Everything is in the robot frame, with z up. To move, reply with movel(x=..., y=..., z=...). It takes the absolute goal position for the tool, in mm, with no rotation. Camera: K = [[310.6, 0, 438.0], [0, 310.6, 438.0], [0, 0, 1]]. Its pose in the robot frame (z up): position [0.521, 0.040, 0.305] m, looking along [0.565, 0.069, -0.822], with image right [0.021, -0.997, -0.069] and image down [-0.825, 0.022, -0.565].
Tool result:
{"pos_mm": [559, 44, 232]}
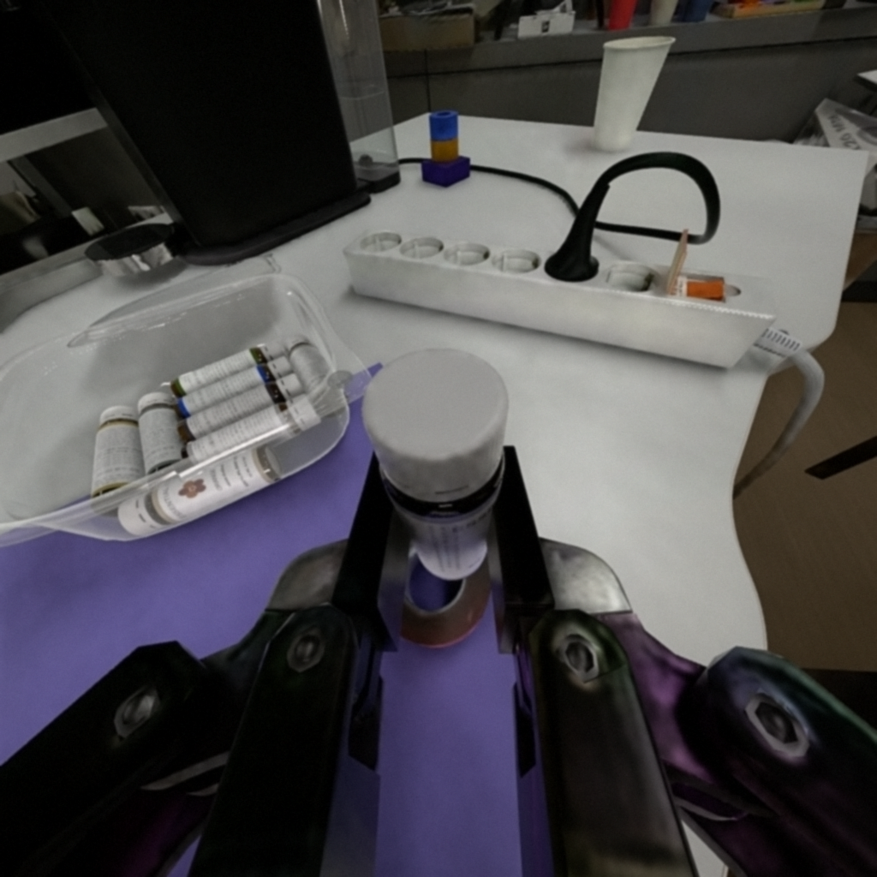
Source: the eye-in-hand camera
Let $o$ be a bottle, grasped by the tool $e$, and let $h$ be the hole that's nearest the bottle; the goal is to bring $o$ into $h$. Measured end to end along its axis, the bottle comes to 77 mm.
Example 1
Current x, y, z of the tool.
[559, 44, 232]
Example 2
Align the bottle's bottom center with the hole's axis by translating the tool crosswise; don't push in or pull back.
movel(x=556, y=54, z=232)
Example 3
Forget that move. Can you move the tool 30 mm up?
movel(x=559, y=44, z=262)
